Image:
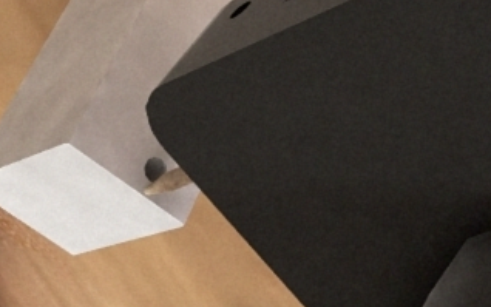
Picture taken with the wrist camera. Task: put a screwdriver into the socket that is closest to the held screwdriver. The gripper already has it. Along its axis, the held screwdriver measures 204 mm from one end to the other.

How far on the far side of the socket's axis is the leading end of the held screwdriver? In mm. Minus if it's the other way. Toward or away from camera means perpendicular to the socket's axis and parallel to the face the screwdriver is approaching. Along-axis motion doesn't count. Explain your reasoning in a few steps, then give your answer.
Leading end at (147, 191), socket at (155, 170)
Gap along the axis ≈ 0.2 mm
Pushed straight in, it lands at (146, 191)
Its miss has a component of 14.6 px closer to the camera
Scale that way ≈ 4.22 px/mm
Offset = 14.6 / 4.22 = 3.5 mm
Answer: -3.5
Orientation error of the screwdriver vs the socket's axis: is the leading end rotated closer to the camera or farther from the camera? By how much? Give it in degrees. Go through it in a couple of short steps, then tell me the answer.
If it were straight, the screwdriver would be seen about 33° from end-on
It's seen about 41° from end-on
Its tail end leans 41 - 33 = 8° farther from the camera, so its leading end points closer to the camera
Answer: 8° closer
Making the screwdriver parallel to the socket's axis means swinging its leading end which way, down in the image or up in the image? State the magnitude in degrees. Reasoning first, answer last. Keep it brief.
Leading end at (147, 191)
10 mm back along its center line: (178, 178)
If it were straight, that would be at (174, 182)
The difference has a component of 3.4 px up in the image
At about 5.12 px/mm, that's 3.4 / 5.12 = 0.7 mm
Its tail end leans asin(0.7 / 10) = 4° that way, so its leading end points down in the image
Answer: 4° up
